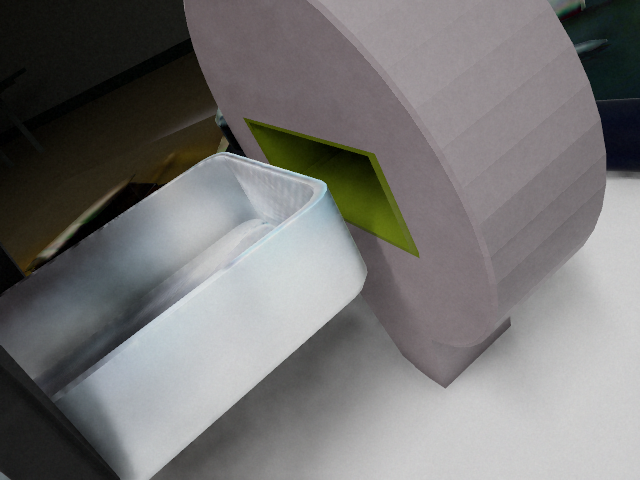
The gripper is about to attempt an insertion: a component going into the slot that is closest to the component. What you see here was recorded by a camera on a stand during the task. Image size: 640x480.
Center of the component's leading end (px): (288, 203)
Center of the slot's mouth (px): (318, 177)
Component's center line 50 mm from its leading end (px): (133, 322)
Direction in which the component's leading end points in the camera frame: [0.74, -0.60, 0.31]
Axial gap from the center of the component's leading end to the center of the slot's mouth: 12 mm
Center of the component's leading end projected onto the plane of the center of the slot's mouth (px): (321, 178)
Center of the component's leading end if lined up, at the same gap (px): (285, 202)
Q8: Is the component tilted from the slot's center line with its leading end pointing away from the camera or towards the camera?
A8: Away
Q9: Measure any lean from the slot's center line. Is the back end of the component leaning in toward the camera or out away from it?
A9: toward
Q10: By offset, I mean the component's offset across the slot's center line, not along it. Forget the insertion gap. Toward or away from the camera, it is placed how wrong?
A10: Too much toward the camera
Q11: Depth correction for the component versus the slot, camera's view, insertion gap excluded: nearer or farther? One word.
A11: farther
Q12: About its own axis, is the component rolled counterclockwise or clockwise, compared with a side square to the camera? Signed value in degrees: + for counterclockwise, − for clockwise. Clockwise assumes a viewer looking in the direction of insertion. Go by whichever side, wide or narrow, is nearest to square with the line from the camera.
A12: -27
